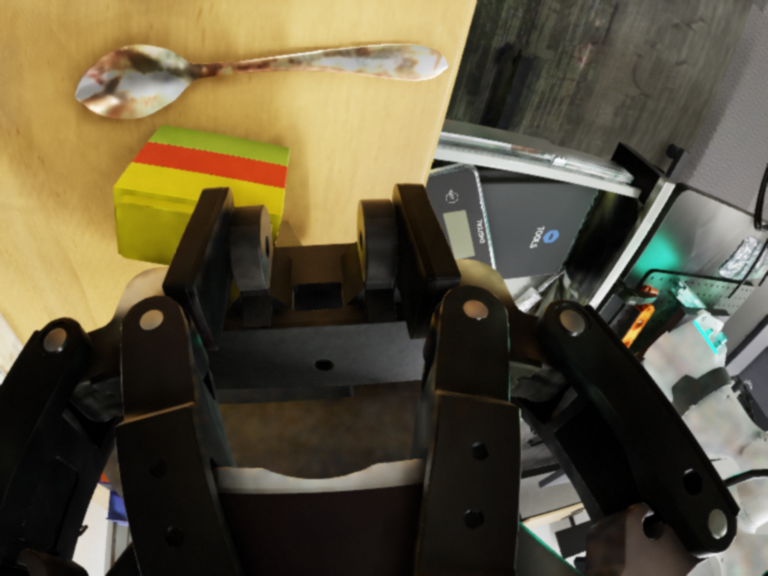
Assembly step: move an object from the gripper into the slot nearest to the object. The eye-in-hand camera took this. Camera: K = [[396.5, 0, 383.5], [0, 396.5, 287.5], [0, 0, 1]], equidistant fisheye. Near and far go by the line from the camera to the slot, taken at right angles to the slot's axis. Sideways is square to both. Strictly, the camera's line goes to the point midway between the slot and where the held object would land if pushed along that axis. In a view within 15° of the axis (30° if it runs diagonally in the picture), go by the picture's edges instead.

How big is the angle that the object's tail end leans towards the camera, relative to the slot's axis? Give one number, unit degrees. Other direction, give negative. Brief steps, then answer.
Leading end at (323, 346)
50 mm back along its center line: (312, 227)
If it were straight, that would be at (310, 228)
The difference has a component of 0.8 px away from the camera
At about 2.35 px/mm, that's 0.8 / 2.35 = 0.3 mm
Its tail end leans asin(0.3 / 50) = 0° that way
Answer: 0
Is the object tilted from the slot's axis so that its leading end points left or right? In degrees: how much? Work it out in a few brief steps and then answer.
Leading end at (323, 346)
50 mm back along its center line: (312, 227)
If it were straight, that would be at (310, 228)
The difference has a component of 2.6 px right
At about 3.84 px/mm, that's 2.6 / 3.84 = 0.7 mm
Its tail end leans asin(0.7 / 50) = 1° that way, so its leading end points left
Answer: left, 1°
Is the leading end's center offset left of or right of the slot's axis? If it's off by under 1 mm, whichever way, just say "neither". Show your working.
Leading end at (323, 346), slot at (247, 362)
Gap along the axis ≈ 11.1 mm
Pushed straight in, it lands at (325, 363)
Its miss has a component of 75.2 px right
Scale that way ≈ 2.67 px/mm
Offset = 75.2 / 2.67 = 28.2 mm
Answer: right
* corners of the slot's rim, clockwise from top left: (163, 331), (345, 318), (354, 396), (147, 406)
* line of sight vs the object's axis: 37°
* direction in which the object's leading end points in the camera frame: [-0.06, 0.71, 0.70]
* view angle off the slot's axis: 37°
